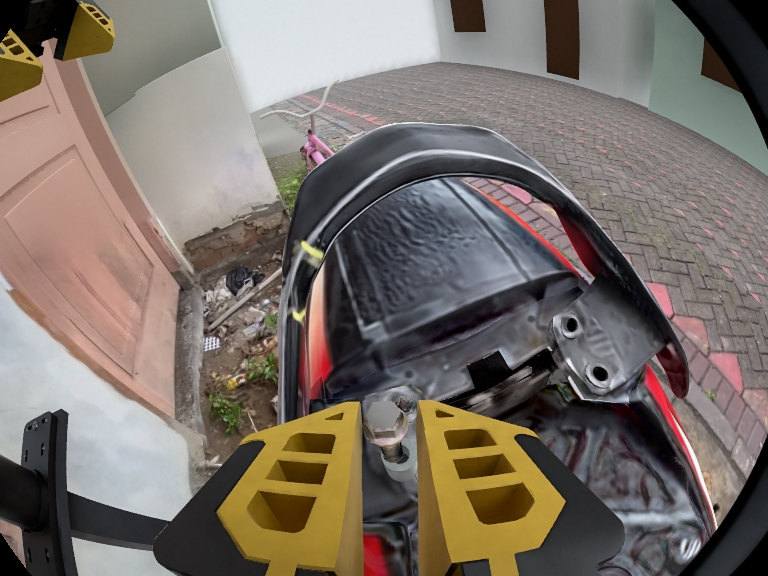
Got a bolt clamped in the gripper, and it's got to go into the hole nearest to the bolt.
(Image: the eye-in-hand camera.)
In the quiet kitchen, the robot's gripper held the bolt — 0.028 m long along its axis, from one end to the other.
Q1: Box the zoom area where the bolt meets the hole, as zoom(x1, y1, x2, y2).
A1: zoom(340, 400, 450, 510)
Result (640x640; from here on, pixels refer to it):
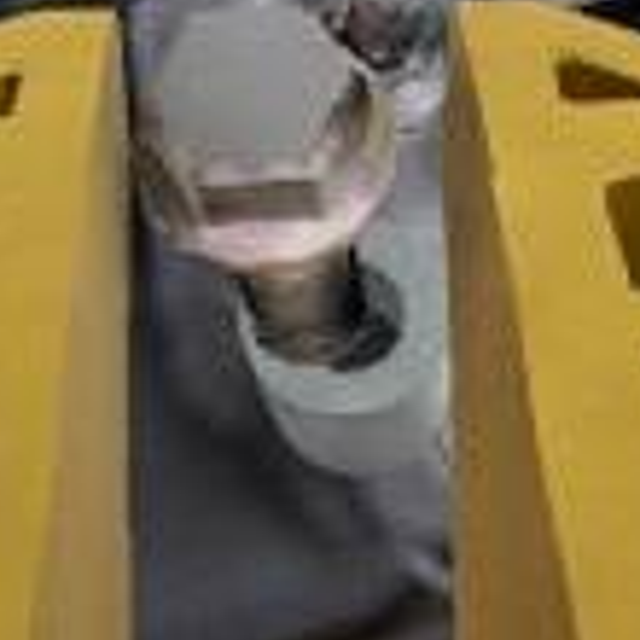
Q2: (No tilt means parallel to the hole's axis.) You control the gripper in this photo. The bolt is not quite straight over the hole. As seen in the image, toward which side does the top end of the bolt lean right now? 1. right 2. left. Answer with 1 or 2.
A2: 2
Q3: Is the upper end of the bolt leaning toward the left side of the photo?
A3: Yes
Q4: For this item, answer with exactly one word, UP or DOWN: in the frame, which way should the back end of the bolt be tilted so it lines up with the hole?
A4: DOWN
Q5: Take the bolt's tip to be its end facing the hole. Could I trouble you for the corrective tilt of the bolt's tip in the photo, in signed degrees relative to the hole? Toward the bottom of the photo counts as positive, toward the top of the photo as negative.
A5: -12°
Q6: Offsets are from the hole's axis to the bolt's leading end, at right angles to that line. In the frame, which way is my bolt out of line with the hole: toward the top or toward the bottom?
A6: bottom
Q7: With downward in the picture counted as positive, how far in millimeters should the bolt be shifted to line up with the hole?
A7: -4.9 mm
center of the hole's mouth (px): (346, 314)
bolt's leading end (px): (310, 320)
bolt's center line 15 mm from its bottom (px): (283, 209)
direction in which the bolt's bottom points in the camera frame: [0.12, 0.81, 0.58]
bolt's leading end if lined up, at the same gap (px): (333, 243)
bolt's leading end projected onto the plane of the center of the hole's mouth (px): (326, 380)
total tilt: 12 degrees
